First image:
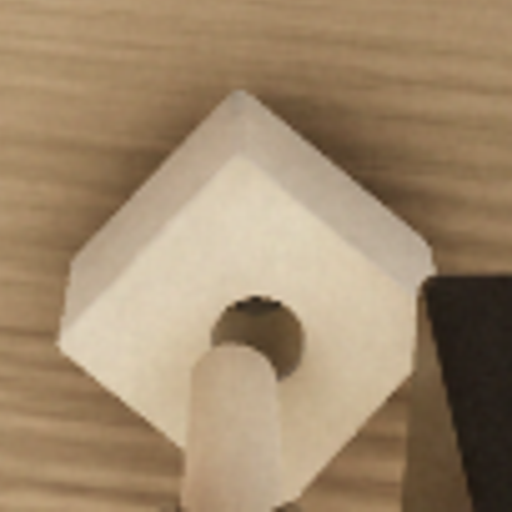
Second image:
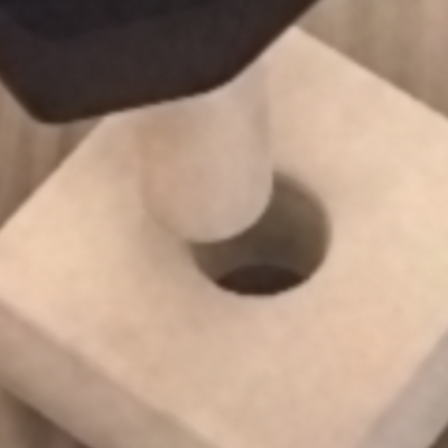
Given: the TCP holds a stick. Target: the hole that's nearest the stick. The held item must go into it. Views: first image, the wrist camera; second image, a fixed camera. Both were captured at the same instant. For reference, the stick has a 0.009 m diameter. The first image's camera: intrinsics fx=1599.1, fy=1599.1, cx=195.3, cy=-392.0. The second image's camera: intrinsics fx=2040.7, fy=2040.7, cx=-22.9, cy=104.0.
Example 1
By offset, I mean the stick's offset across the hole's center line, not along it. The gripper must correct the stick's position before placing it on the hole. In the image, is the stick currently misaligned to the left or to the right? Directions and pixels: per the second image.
To the left

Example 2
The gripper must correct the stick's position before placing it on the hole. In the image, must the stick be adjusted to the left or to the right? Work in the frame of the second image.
To the right

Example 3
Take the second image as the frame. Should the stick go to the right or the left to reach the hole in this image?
The right

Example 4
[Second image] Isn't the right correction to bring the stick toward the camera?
Yes
